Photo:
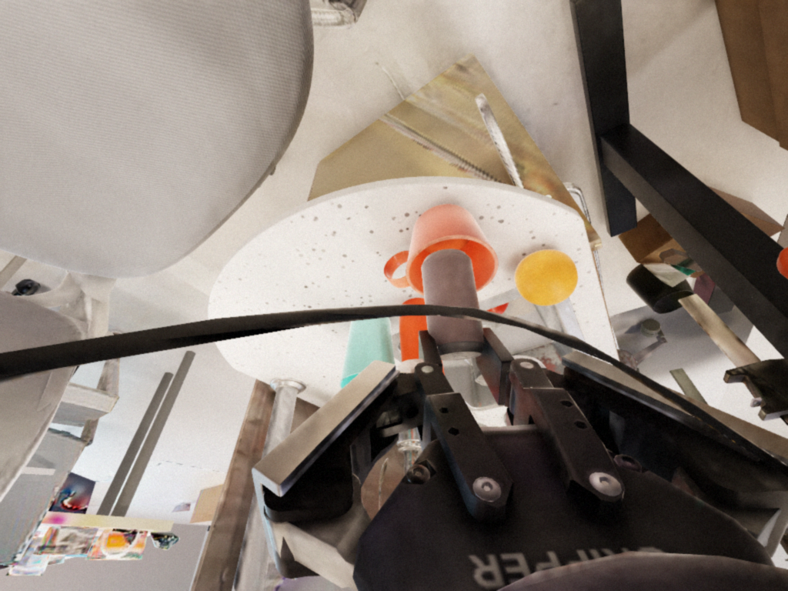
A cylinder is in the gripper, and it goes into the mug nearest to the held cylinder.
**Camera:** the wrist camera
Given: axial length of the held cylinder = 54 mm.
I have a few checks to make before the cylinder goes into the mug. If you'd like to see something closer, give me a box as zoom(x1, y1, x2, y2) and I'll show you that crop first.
zoom(290, 150, 580, 440)
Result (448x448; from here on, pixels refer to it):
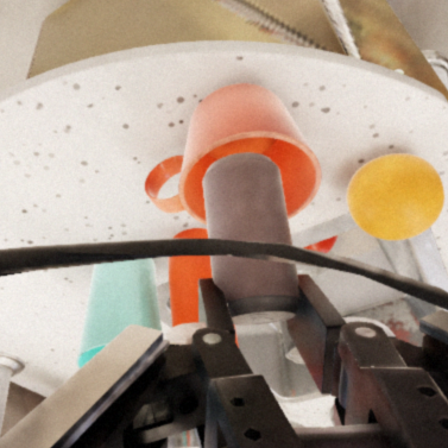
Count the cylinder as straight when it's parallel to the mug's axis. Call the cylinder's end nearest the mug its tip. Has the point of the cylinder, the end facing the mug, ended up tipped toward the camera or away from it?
Toward the camera
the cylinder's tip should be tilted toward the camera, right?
no
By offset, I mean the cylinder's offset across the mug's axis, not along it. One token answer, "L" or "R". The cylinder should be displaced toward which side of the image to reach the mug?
R
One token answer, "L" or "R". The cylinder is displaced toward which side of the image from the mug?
L
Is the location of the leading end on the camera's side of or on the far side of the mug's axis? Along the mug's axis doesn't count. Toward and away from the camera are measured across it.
Camera's side
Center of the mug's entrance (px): (249,187)
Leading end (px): (239,168)
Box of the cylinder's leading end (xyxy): [205, 150, 274, 183]
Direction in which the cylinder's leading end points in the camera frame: [-0.06, -0.93, 0.37]
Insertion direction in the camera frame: [-0.02, -0.76, 0.65]
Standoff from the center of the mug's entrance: 12.8 mm
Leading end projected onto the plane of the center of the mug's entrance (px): (235,144)
